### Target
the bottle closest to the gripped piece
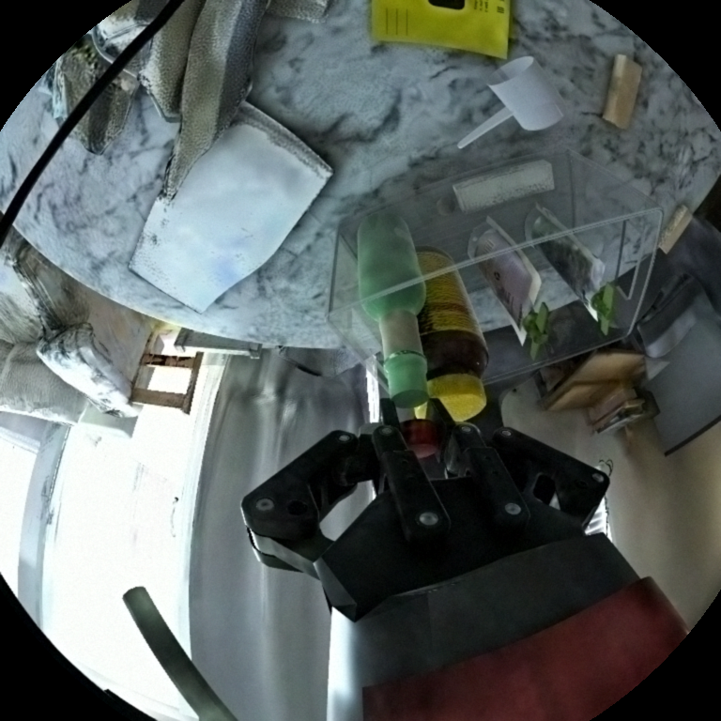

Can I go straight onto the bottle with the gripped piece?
No. Swing the gripped piece's back end 3° to the far side, pivoting on its leading end. Move the gripped piece 2.1 mm to the near side. Then push it straight on.

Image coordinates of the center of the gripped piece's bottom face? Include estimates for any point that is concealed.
x=413, y=428

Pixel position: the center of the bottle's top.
x=409, y=399

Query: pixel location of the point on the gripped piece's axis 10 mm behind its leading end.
x=415, y=446

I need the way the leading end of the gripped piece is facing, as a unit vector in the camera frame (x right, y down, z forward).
[-0.02, -0.78, 0.63]

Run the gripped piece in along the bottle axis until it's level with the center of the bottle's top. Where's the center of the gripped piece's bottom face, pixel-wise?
x=409, y=401
